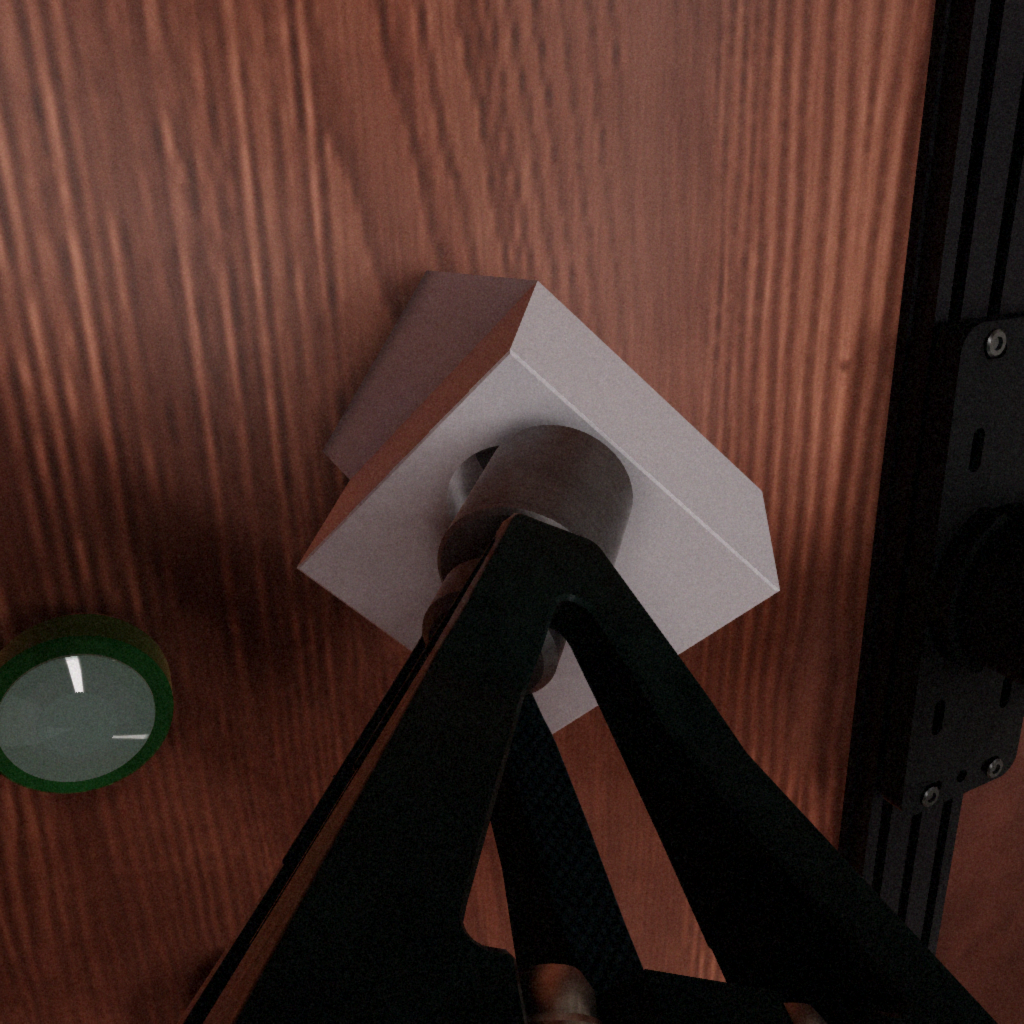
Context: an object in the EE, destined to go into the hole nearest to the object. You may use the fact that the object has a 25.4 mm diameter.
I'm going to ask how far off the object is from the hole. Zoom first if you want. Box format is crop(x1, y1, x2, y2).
crop(300, 170, 780, 650)
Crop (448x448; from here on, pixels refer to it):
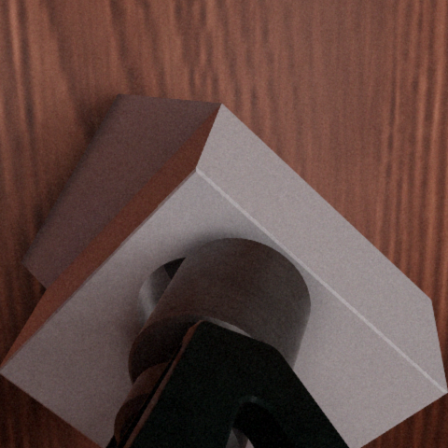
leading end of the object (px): [242, 297]
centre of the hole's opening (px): [203, 315]
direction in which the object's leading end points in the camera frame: [0.28, -0.55, 0.78]
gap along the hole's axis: 0.006 m
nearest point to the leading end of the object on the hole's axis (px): [198, 332]
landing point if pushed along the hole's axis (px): [245, 281]
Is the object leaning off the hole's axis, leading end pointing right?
yes
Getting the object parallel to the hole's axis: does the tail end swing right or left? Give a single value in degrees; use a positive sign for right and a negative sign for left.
7
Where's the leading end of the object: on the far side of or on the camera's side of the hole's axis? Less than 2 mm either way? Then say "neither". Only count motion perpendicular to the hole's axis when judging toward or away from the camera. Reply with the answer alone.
camera's side
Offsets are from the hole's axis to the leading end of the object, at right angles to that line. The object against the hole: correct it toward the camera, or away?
away
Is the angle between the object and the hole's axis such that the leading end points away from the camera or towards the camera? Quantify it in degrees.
2° towards
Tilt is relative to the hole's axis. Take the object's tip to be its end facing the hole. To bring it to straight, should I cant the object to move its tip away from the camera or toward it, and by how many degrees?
Tip away from the camera, 2°
